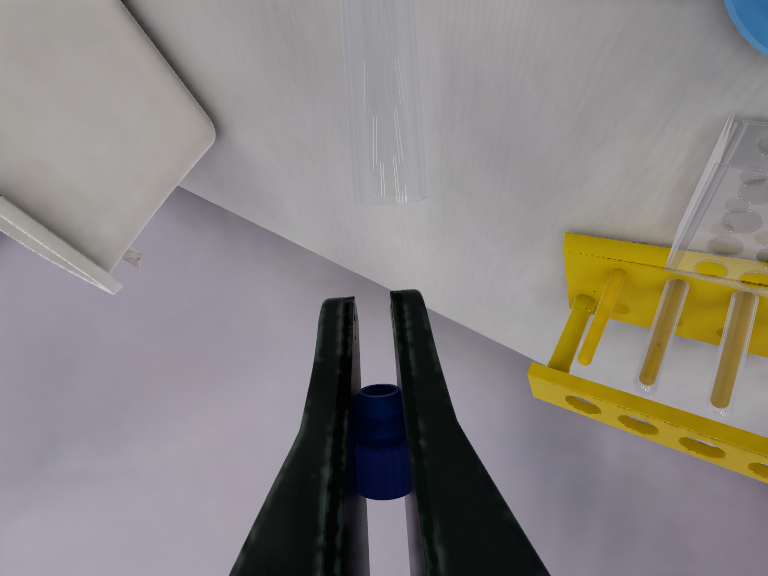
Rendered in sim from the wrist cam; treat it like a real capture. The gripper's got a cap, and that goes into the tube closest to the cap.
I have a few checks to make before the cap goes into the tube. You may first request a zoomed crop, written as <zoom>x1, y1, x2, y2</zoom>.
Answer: <zoom>120, 80, 580, 540</zoom>
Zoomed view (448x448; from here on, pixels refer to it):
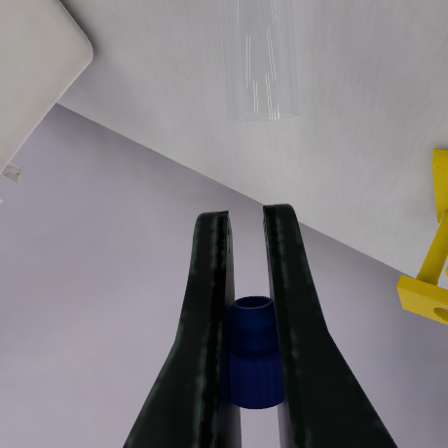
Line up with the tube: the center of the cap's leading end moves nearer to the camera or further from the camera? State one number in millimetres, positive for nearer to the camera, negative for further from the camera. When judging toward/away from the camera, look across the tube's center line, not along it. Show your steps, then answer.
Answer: Leading end at (252, 302), tube at (263, 116)
Gap along the axis ≈ 33.5 mm
Pushed straight in, it lands at (240, 123)
Its miss has a component of 5.3 px further from the camera
Scale that way ≈ 0.66 px/mm
Offset = 5.3 / 0.66 = 8.0 mm
So: 8.0
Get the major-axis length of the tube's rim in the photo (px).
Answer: 62 px
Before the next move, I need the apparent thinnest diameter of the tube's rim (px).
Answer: 8 px
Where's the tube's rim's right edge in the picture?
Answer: (295, 114)
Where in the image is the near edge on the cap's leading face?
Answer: (252, 311)
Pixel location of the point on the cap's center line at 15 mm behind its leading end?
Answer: (258, 377)
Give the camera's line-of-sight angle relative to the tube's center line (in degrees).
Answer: 83 deg
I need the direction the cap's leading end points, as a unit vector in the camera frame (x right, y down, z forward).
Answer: [-0.07, -0.99, -0.09]
